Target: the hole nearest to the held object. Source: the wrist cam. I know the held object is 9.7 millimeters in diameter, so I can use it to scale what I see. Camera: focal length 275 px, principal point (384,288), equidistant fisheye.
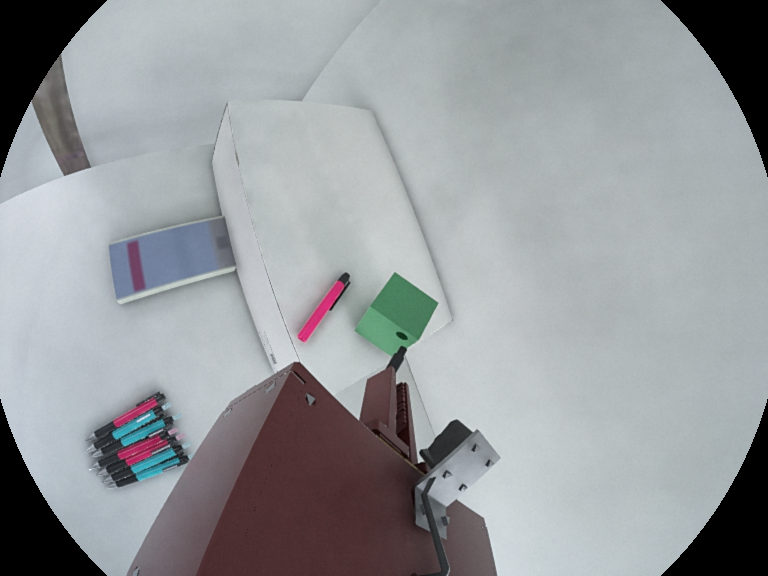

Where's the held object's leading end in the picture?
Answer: (403,348)
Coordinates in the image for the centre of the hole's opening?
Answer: (401,336)
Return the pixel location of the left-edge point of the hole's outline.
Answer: (395,332)
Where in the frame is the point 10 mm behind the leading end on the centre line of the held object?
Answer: (398,357)
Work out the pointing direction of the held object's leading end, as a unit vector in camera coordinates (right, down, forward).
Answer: [0.46, -0.60, 0.66]
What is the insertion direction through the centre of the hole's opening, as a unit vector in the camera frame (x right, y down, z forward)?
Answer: [0.48, -0.68, 0.56]
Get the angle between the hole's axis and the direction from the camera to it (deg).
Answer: 63
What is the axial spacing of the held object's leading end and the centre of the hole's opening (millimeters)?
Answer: 9.2
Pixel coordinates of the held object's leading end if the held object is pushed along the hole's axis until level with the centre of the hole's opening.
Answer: (408,340)
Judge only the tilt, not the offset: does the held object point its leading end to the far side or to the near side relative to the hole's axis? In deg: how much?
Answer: 8° to the far side
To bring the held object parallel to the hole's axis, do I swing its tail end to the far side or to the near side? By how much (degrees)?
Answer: 8° to the far side
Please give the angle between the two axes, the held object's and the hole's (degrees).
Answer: 8
